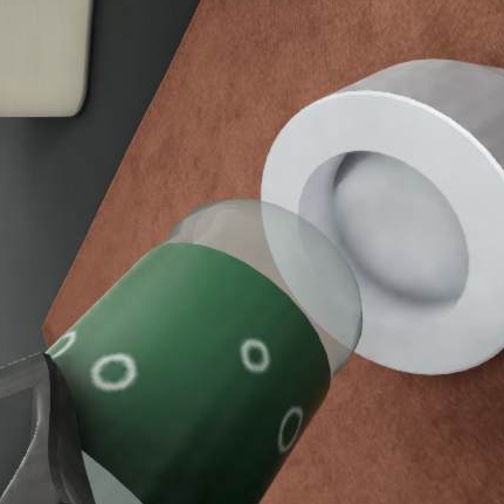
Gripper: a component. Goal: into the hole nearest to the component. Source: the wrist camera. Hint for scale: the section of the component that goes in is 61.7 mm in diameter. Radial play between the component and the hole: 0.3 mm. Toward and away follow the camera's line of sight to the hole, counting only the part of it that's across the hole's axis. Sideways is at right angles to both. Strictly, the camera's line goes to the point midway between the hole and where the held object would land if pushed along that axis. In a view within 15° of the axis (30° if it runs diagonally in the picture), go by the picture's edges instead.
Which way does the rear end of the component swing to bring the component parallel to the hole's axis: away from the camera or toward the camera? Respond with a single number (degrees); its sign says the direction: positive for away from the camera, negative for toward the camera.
1
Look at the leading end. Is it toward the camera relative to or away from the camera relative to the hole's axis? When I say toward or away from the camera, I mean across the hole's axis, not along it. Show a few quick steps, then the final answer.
Leading end at (271, 278), hole at (374, 243)
Gap along the axis ≈ 41.6 mm
Pushed straight in, it lands at (354, 223)
Its miss has a component of 4.8 px away from the camera
Scale that way ≈ 2.34 px/mm
Offset = 4.8 / 2.34 = 2.1 mm
=> away
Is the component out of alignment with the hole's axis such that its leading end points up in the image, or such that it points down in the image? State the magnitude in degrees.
up, 14°
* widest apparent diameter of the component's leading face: 195 px
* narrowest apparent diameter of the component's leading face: 124 px
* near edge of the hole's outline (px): (446, 197)
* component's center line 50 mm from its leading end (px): (175, 396)
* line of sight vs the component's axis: 51°
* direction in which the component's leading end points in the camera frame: [0.58, -0.61, 0.53]
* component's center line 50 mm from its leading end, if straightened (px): (143, 361)
